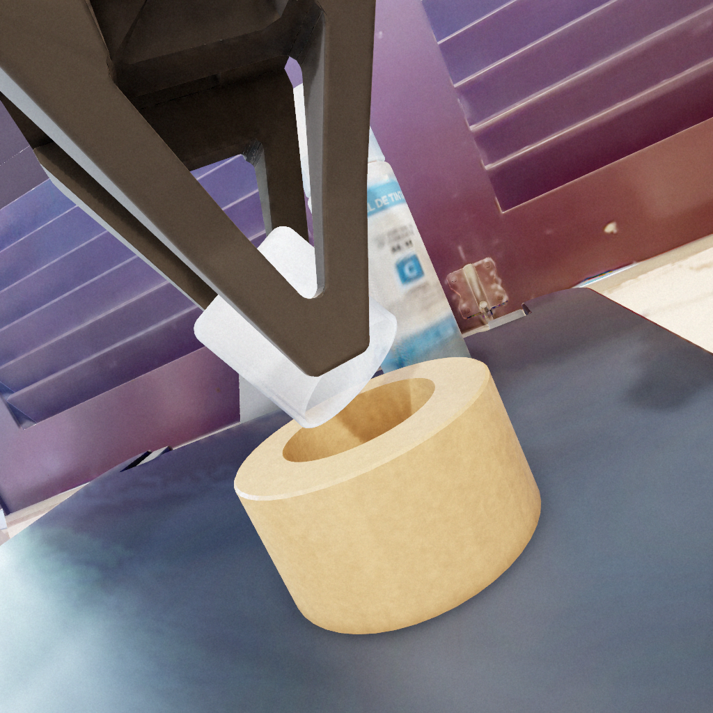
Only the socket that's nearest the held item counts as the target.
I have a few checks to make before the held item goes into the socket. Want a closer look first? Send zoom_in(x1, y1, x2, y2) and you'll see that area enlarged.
zoom_in(240, 250, 570, 580)
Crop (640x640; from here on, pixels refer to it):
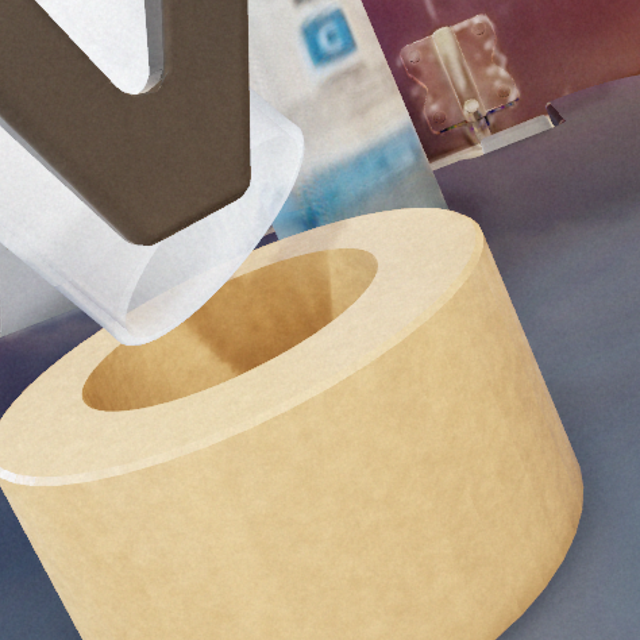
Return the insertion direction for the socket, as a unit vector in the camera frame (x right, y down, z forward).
[0.41, 0.90, 0.16]
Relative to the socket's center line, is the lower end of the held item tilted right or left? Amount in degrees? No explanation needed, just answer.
Right, 24 deg
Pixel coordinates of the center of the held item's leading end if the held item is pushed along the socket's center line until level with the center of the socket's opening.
[240, 300]
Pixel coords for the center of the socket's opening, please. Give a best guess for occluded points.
[228, 322]
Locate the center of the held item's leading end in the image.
[208, 233]
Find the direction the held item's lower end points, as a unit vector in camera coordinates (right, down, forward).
[0.73, 0.62, 0.28]
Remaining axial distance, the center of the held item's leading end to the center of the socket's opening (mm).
9.8 mm
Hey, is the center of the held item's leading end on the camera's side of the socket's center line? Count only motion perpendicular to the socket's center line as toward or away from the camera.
No
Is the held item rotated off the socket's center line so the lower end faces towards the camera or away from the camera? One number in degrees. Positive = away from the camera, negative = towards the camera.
8
